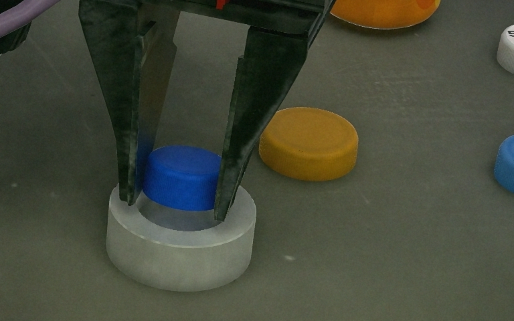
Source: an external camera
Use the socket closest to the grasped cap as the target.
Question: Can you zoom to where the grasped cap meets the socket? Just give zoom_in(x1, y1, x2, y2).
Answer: zoom_in(100, 90, 270, 260)
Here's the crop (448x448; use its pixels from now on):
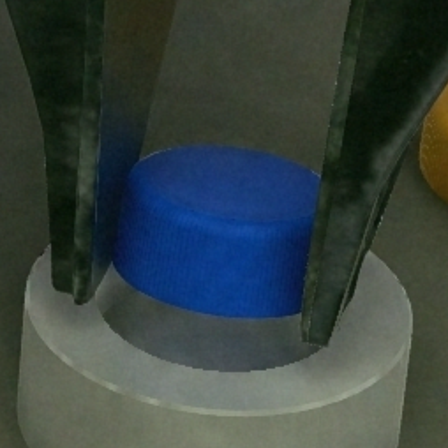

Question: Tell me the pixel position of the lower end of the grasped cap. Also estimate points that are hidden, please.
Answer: (222, 271)

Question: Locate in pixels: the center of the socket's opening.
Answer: (220, 301)

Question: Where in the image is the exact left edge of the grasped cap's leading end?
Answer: (112, 256)

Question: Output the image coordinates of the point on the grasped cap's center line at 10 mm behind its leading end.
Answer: (232, 206)

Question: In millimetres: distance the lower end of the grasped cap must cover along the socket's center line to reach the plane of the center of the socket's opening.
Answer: 4.6 mm

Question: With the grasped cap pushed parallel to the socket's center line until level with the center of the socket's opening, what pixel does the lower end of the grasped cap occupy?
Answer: (220, 299)

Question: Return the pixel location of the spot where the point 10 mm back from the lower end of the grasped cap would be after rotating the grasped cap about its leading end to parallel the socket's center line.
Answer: (228, 211)

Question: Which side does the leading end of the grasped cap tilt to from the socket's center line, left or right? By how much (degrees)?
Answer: left, 2°

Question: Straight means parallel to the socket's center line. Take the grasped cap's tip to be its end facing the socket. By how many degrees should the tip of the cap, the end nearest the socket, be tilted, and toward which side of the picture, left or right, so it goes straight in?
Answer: 2° to the right

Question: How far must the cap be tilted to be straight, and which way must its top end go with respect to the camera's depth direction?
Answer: 10 degrees, top end toward the camera

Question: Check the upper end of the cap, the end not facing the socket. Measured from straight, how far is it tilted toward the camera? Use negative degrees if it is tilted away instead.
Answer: -10°
